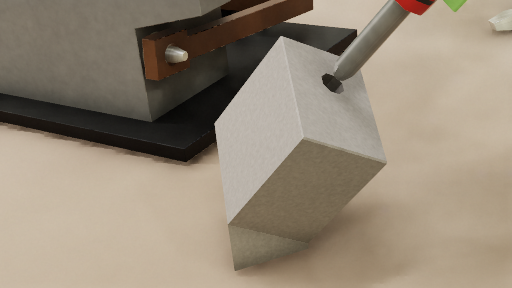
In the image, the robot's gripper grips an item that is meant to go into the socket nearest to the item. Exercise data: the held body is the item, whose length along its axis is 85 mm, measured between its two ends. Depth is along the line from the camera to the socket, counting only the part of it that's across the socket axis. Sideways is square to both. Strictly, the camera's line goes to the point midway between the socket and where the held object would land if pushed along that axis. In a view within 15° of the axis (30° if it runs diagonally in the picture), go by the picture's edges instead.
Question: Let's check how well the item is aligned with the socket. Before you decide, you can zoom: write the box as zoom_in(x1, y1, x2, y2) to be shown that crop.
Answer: zoom_in(280, 0, 410, 130)
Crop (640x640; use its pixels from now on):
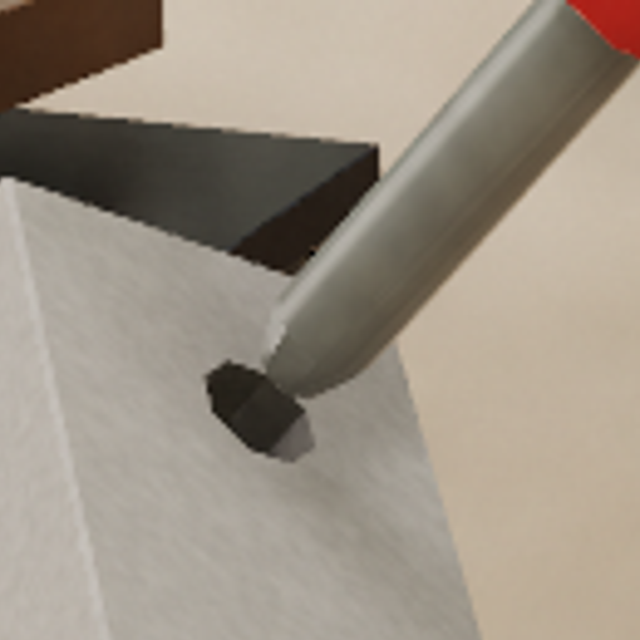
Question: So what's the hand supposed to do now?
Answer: Swing the item's tail end 3° farther from the camera, pivoting on its leading end. Shift the item 2.3 mm farther from the camera. Then push it straight in.
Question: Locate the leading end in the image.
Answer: (288, 374)
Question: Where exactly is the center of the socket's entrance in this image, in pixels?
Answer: (259, 411)
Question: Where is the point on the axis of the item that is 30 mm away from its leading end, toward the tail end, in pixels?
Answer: (530, 98)
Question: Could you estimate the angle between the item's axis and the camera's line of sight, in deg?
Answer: 56°
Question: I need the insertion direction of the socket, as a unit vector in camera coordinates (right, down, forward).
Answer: [-0.50, 0.61, 0.62]
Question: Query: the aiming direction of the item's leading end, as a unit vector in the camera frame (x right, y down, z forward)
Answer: [-0.49, 0.58, 0.65]
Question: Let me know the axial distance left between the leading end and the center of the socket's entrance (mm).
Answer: 5.4 mm
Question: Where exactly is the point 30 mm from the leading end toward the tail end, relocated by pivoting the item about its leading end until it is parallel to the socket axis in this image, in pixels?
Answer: (532, 87)
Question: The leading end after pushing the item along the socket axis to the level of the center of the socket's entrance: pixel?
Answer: (247, 422)
